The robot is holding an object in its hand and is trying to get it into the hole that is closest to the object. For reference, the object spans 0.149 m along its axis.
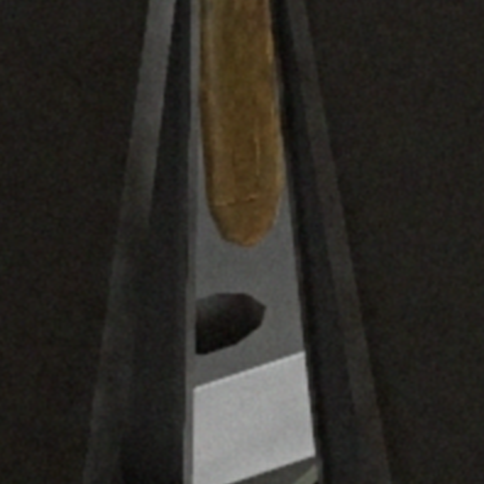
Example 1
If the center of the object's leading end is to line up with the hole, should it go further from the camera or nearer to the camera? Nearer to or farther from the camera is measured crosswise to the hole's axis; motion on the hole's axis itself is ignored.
further
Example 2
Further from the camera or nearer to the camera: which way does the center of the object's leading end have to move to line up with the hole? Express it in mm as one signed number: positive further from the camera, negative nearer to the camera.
3.4
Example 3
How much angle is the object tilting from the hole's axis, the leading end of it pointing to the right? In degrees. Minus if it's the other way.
-5.4
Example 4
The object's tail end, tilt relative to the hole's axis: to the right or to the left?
right
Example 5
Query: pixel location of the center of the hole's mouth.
[212, 323]
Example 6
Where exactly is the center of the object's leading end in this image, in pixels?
[248, 240]
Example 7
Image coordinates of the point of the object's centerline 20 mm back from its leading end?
[240, 134]
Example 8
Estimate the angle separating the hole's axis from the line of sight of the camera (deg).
27.3
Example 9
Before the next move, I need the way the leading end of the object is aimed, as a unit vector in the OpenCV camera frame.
[0.08, 0.53, 0.84]
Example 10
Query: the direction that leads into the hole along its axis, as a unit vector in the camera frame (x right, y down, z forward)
[0.17, 0.52, 0.84]
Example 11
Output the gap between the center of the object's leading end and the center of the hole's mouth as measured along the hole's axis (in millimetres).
22.2
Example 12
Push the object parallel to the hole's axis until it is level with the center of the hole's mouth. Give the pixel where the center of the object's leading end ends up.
[273, 331]
